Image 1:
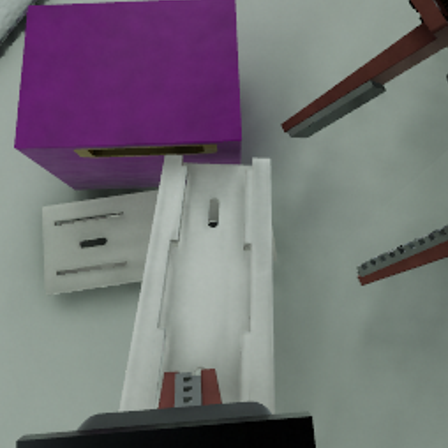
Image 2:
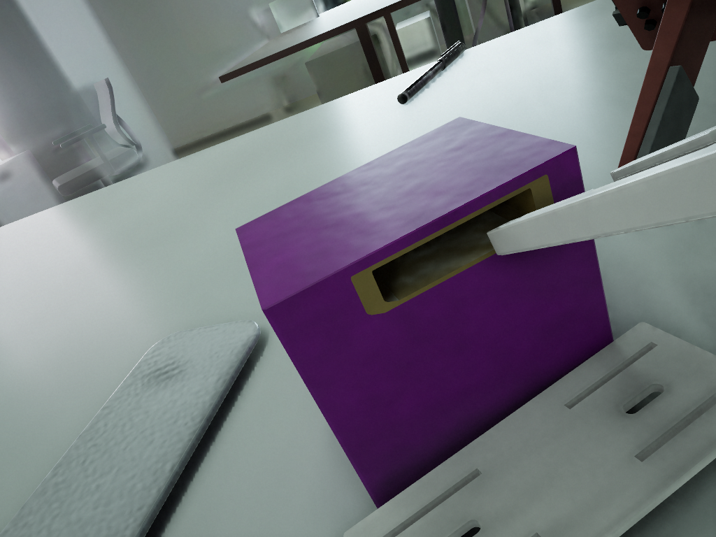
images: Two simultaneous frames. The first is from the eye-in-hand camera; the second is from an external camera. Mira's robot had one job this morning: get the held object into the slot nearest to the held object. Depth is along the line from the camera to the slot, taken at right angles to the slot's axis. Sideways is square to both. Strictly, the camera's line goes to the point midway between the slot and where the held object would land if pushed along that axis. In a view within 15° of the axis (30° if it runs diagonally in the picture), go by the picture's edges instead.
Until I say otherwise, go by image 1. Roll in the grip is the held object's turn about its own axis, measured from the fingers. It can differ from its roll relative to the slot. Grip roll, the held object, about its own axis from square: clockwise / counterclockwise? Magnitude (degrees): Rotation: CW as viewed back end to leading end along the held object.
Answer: 0°
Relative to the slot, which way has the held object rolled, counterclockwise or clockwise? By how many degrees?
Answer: clockwise, 1°
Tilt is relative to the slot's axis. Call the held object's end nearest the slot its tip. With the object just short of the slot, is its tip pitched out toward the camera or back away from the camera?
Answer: Back away from the camera
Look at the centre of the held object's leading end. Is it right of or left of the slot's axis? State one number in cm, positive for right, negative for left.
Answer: 2.73
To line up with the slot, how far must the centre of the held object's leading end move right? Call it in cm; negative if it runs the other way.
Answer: -2.73
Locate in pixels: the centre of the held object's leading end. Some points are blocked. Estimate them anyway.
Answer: (217, 161)
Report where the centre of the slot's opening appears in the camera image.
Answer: (147, 151)
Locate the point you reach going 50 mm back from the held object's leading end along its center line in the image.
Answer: (208, 277)
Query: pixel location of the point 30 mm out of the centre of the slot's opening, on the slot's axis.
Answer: (145, 229)
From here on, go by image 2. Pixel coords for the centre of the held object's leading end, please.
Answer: (566, 208)
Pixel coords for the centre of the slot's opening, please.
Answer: (458, 247)
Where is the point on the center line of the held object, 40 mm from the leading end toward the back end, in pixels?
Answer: (666, 174)
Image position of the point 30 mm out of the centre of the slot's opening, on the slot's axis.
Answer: (531, 298)
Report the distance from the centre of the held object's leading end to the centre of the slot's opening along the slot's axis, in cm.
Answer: 0.47 cm
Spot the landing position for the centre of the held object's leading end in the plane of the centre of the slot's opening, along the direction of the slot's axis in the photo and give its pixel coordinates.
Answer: (554, 203)
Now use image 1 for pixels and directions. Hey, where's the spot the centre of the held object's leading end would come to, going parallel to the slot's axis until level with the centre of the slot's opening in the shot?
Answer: (217, 150)
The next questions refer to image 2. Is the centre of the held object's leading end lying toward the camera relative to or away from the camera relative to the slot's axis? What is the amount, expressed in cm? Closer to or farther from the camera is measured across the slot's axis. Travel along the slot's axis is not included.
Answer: away, 1.82 cm
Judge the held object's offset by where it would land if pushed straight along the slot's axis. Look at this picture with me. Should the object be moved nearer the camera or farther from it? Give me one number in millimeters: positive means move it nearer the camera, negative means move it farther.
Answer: +18.2 mm
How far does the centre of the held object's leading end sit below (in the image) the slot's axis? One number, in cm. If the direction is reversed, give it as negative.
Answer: -2.03
